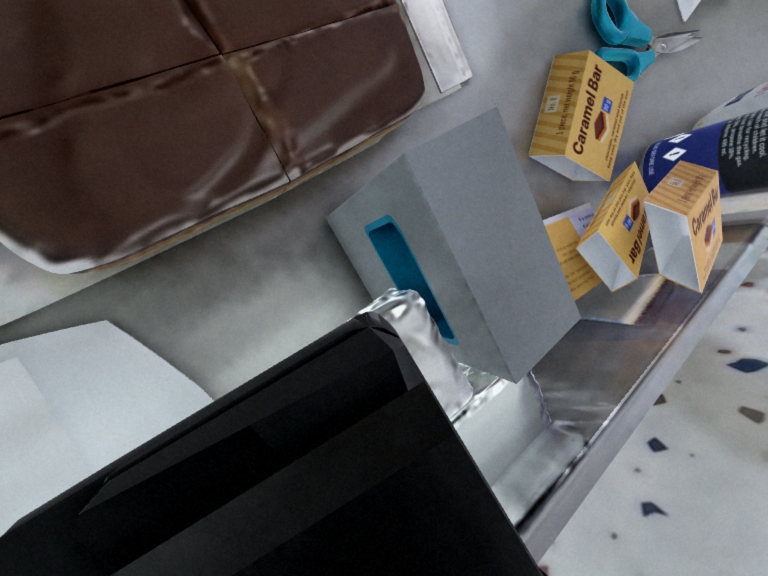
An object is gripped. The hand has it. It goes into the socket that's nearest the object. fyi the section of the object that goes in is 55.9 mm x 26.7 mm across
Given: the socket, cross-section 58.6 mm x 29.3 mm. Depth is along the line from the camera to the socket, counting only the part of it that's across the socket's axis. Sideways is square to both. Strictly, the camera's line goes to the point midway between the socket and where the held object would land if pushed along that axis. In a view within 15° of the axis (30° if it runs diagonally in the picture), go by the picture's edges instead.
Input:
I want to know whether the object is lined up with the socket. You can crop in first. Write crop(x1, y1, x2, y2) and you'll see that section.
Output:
crop(290, 160, 640, 510)
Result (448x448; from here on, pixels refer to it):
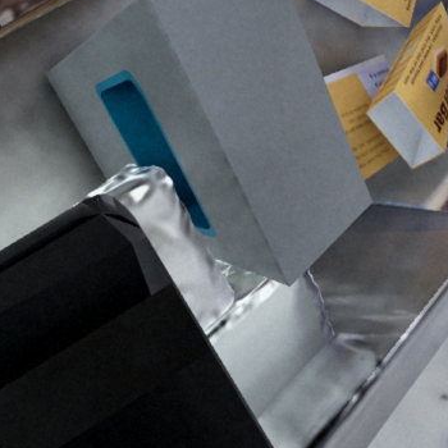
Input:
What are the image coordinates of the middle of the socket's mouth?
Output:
(153, 158)
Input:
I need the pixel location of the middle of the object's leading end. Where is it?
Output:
(186, 227)
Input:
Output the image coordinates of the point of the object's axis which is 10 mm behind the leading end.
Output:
(165, 244)
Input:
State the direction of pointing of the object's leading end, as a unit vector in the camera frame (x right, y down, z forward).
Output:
[0.78, -0.55, 0.31]
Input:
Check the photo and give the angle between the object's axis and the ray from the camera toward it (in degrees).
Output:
70
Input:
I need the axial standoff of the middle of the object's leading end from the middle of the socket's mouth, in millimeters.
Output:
5.0
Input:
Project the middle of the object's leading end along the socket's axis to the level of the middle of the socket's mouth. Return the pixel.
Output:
(196, 218)
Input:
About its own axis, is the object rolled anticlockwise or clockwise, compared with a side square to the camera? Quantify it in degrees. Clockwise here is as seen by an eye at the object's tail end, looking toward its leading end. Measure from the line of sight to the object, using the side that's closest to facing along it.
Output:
30° clockwise
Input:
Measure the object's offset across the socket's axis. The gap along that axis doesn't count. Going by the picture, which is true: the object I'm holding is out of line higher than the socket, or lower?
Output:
lower
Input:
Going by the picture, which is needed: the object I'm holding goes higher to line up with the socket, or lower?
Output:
higher
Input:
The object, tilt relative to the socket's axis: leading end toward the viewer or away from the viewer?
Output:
Toward
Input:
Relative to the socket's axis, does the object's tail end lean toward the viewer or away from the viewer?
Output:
Away
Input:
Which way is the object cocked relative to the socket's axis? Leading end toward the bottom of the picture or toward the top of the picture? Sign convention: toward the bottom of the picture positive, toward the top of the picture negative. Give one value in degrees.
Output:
0
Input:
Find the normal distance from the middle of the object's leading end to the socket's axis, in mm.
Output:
26.1
